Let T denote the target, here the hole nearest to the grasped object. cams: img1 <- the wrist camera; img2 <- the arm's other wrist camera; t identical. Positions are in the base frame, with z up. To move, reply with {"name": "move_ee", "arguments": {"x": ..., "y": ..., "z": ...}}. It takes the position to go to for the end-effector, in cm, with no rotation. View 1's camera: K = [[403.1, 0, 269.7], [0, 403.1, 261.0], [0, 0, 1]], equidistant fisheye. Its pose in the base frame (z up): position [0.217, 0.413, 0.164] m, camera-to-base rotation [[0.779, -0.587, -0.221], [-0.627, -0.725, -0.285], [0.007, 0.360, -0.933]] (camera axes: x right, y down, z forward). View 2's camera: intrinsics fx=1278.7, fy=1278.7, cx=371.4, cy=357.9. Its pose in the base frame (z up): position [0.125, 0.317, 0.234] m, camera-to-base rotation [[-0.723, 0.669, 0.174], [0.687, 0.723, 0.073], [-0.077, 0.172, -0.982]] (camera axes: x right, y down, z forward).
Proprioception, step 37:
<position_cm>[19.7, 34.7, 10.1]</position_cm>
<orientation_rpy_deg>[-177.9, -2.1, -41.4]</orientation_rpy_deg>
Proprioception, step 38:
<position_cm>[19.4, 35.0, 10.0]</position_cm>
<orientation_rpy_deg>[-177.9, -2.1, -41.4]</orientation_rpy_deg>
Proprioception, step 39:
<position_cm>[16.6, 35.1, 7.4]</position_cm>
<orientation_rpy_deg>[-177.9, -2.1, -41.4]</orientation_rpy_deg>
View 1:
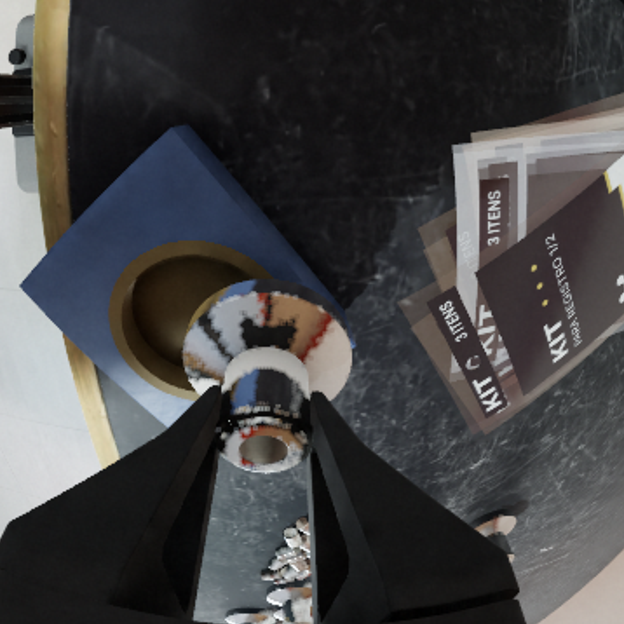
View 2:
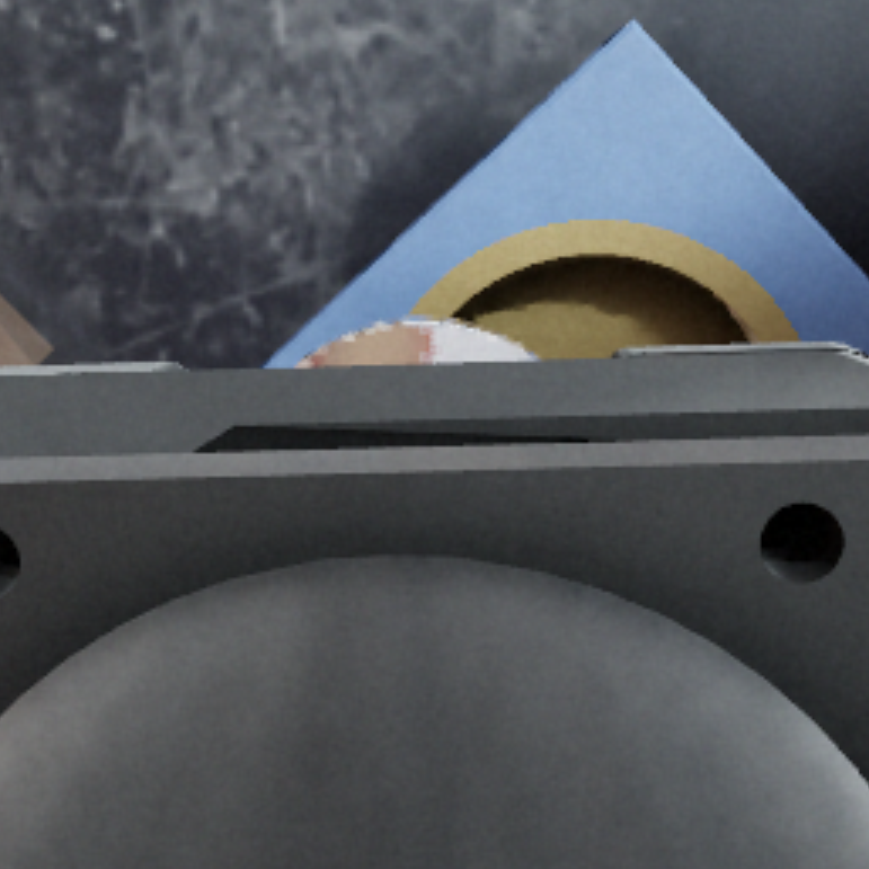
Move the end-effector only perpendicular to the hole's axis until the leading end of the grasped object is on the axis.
{"name": "move_ee", "arguments": {"x": 14.3, "y": 36.6, "z": 7.4}}
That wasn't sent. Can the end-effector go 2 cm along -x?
{"name": "move_ee", "arguments": {"x": 14.6, "y": 35.1, "z": 7.4}}
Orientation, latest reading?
[-177.9, -2.1, -41.4]
